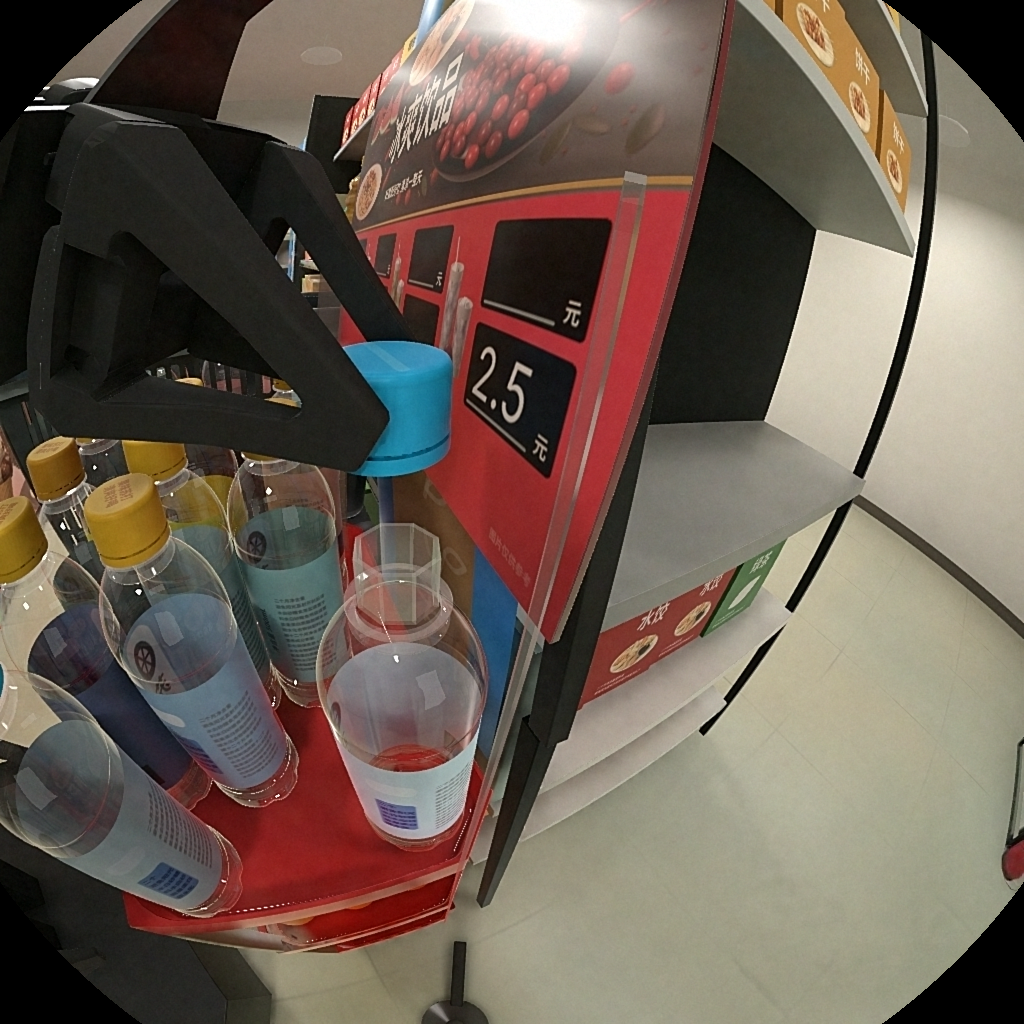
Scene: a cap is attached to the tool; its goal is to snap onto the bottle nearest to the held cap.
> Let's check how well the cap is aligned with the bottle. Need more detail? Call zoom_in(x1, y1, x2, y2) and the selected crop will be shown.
zoom_in(260, 320, 560, 620)
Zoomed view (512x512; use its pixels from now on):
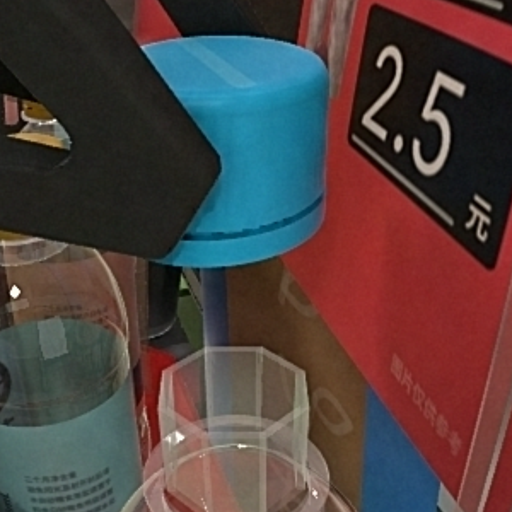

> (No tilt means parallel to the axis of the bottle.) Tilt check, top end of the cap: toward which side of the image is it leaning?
Left

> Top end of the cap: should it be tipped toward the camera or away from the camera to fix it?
away

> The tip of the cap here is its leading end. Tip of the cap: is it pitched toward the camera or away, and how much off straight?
Away, 3°

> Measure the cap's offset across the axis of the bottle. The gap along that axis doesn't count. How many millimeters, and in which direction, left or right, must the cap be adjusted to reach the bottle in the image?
3 mm, right

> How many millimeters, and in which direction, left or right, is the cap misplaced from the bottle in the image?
3 mm, left

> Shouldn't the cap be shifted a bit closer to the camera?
Yes

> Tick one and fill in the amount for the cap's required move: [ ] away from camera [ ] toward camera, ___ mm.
Toward camera, 1 mm
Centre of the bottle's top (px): [233, 389]
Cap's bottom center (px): [214, 209]
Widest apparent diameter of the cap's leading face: 219 px
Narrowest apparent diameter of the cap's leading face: 101 px
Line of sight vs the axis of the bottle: 52°
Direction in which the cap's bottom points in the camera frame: [-0.11, 0.81, 0.58]
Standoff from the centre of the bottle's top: 29 mm
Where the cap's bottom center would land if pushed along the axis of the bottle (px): [216, 384]
